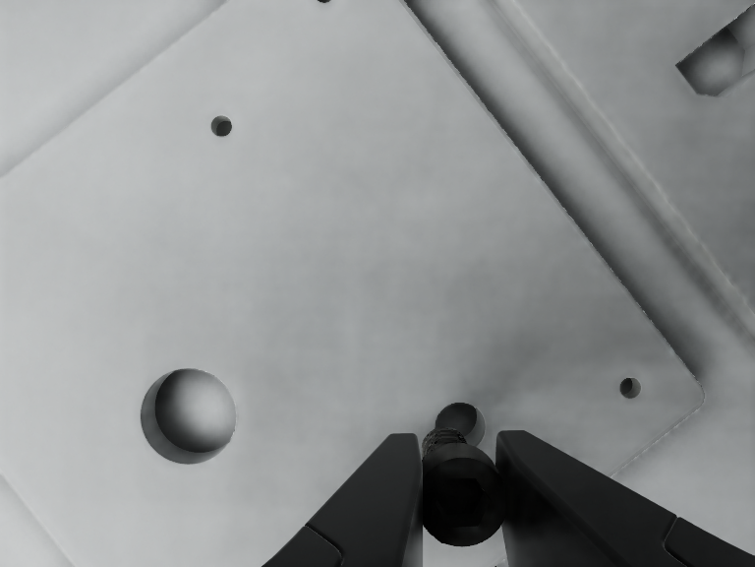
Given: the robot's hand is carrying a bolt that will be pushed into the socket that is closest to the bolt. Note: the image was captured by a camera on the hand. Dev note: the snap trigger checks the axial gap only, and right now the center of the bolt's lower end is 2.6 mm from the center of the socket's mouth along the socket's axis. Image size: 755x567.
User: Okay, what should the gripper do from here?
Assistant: Shift the bolt 3.2 mm right and 3.2 mm up in the image. Then slide it straight in.
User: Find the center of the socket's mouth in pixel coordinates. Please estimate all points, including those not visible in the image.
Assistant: (460, 427)
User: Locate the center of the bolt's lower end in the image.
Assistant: (443, 448)
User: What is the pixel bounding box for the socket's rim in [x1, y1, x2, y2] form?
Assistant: [435, 402, 484, 451]
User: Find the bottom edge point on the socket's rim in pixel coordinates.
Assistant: (460, 452)
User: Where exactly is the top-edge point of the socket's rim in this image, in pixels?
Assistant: (460, 402)
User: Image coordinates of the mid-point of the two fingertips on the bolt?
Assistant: (447, 466)
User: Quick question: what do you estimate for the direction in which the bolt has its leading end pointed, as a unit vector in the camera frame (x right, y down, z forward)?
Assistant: [0.00, -0.03, 1.00]
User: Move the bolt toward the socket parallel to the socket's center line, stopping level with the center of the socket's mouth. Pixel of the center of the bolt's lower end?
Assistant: (442, 445)
